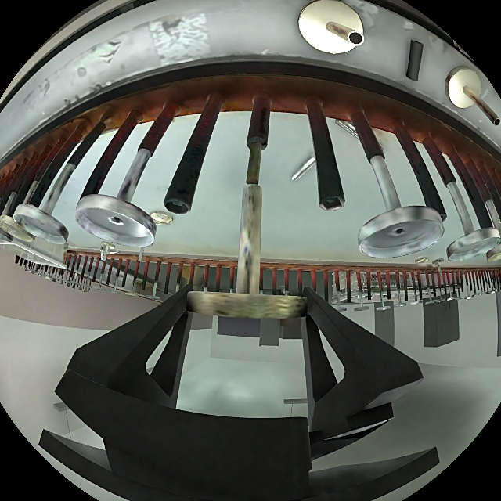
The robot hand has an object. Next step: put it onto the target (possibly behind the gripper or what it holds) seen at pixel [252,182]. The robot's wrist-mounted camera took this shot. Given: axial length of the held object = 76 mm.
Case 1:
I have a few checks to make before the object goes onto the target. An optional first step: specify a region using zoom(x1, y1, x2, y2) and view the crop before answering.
zoom(210, 130, 310, 230)
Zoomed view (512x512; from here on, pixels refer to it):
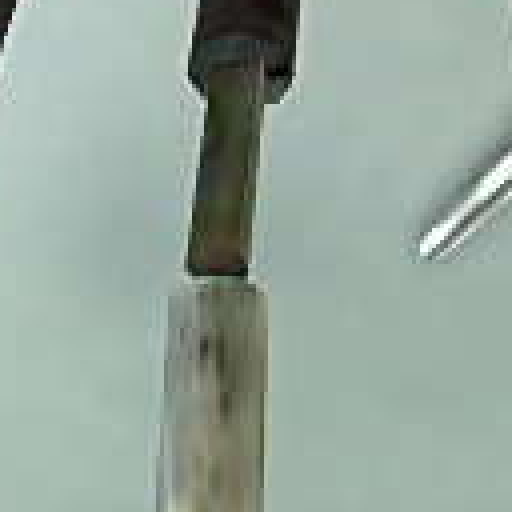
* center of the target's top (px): (217, 270)
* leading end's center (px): (219, 302)
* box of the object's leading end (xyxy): [169, 275, 268, 327]
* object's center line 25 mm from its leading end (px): (209, 485)
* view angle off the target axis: 50°
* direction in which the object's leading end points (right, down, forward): [0.05, -0.97, 0.25]
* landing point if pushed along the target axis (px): (220, 279)
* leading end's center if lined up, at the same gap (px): (215, 293)
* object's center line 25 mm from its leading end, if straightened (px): (207, 475)
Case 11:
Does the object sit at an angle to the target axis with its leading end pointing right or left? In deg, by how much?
left, 1°
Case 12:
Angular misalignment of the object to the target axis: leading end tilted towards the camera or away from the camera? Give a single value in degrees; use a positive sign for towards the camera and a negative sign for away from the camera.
+6
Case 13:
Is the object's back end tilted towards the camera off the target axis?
no
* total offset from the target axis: 1.9 mm
